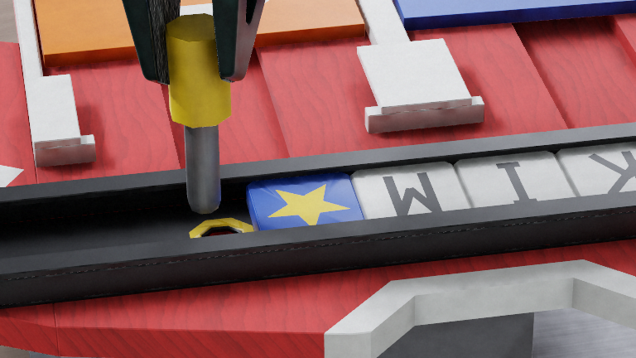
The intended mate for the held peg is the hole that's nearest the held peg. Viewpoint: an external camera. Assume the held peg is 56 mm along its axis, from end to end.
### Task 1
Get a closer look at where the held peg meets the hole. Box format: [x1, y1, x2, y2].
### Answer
[100, 100, 300, 300]
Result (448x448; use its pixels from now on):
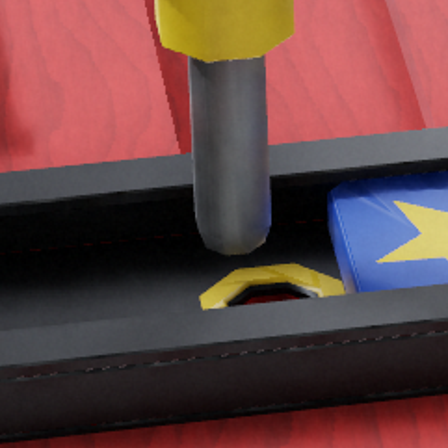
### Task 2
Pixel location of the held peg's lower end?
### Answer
x=234, y=240
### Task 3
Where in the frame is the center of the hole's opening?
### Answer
x=274, y=305
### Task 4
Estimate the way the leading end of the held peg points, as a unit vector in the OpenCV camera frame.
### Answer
[0.01, 0.86, 0.51]
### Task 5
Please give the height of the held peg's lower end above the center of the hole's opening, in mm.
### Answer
9.7
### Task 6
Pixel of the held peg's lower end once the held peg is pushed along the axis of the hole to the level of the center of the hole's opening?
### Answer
x=237, y=306
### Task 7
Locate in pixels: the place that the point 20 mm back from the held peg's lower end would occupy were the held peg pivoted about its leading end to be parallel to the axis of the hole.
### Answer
x=227, y=102
